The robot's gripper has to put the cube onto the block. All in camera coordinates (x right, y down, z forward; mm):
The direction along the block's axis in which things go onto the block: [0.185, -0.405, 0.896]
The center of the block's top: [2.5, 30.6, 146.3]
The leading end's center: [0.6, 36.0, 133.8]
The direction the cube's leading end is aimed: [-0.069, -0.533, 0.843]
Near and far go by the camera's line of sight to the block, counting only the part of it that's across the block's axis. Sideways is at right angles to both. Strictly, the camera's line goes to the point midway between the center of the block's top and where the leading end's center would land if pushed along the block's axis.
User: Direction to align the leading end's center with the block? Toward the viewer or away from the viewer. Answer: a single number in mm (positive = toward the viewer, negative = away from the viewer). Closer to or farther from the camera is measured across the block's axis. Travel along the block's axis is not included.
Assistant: 0
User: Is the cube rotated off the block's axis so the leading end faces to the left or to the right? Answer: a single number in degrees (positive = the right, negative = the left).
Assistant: -16
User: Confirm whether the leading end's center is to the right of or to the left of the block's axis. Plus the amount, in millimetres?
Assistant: 1 mm right
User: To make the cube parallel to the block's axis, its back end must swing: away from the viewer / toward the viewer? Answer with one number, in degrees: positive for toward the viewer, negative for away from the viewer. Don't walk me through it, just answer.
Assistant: 5
